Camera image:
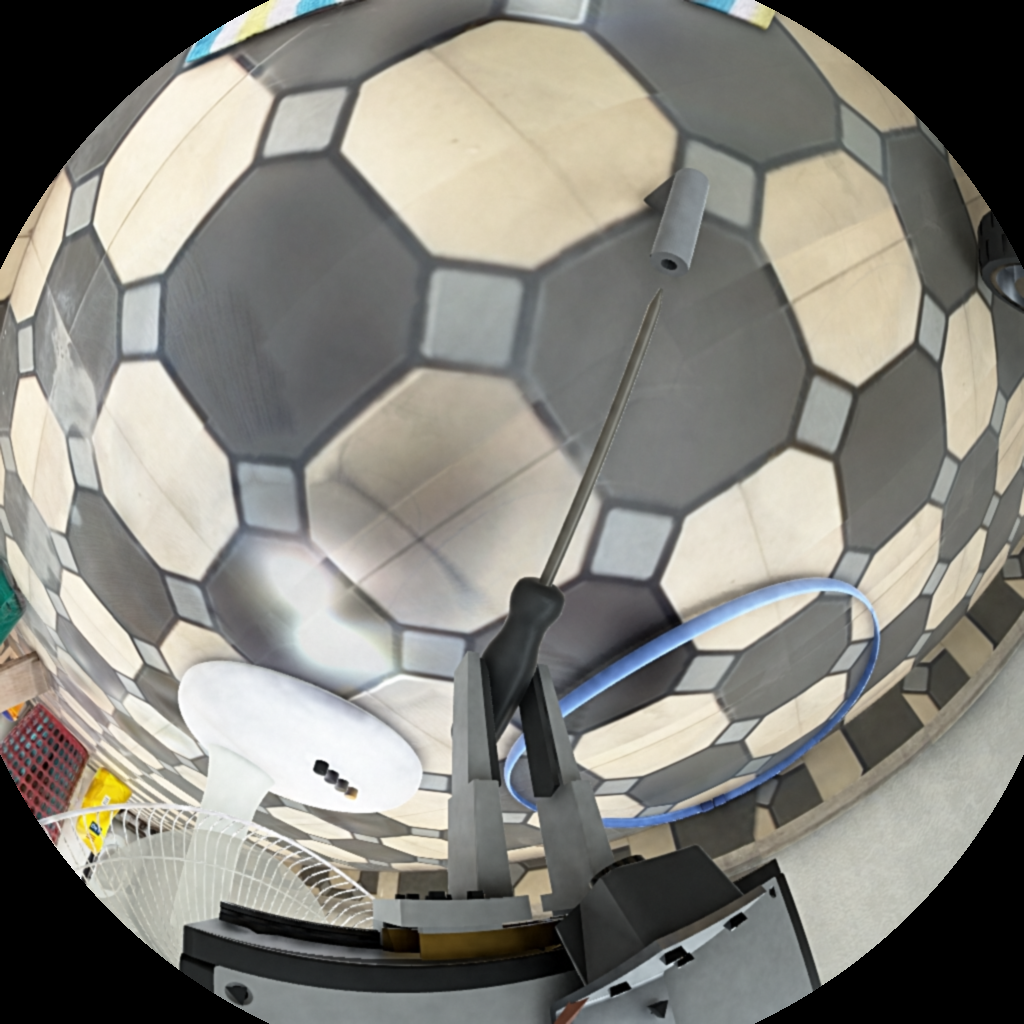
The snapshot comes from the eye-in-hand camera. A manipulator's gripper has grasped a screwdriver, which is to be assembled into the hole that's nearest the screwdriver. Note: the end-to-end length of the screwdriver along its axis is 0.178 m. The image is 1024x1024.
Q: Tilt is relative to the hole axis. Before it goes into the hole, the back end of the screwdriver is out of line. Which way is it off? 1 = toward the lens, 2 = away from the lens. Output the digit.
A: 2
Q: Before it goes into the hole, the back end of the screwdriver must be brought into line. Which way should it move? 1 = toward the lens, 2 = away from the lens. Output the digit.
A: 1
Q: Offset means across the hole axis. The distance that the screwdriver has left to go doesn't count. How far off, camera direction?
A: 5 mm too far from the camera.
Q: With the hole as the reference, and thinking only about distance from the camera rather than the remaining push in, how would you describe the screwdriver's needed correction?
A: Closer to the camera
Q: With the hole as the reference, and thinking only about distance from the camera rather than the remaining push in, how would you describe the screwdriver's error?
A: Further from the camera than the target
